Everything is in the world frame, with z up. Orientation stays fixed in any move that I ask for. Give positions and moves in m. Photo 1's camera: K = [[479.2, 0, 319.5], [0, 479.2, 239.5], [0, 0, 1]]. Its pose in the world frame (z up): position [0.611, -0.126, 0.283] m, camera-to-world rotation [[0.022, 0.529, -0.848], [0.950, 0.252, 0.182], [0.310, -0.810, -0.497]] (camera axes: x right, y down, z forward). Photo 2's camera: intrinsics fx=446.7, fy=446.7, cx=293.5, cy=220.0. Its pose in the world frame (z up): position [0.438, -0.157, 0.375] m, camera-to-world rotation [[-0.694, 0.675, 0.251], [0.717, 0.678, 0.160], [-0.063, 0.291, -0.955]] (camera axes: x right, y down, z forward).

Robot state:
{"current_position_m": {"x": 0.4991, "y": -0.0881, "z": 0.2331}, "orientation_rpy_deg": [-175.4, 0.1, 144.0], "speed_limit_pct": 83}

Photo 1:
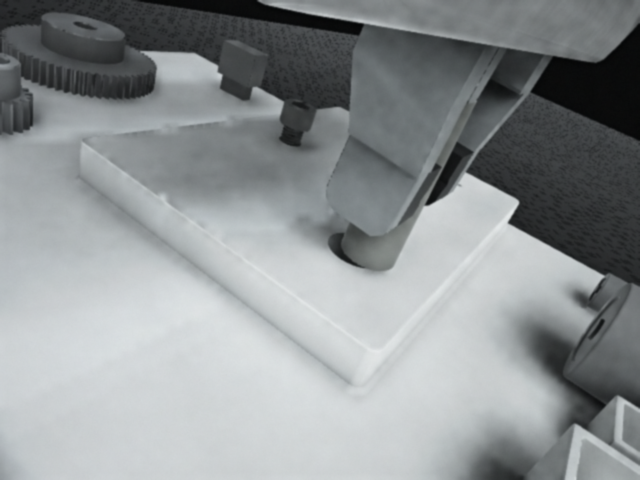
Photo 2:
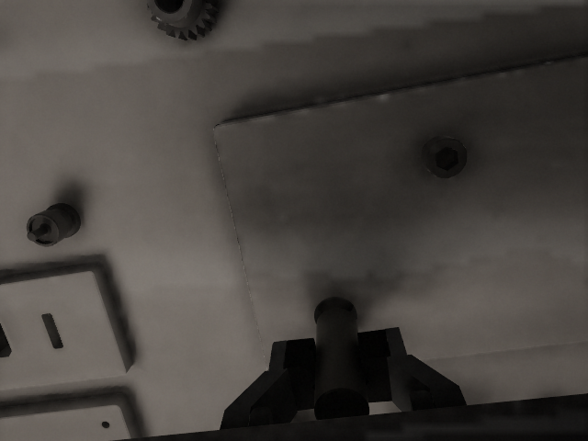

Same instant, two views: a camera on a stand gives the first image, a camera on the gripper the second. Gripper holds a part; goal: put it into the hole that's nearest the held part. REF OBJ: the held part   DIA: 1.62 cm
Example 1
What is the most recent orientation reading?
[-175.4, 0.1, 144.0]
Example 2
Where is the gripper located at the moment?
{"x": 0.4991, "y": -0.0881, "z": 0.2331}
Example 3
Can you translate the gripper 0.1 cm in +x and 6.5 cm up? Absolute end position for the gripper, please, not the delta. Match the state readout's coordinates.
{"x": 0.5001, "y": -0.0881, "z": 0.2981}
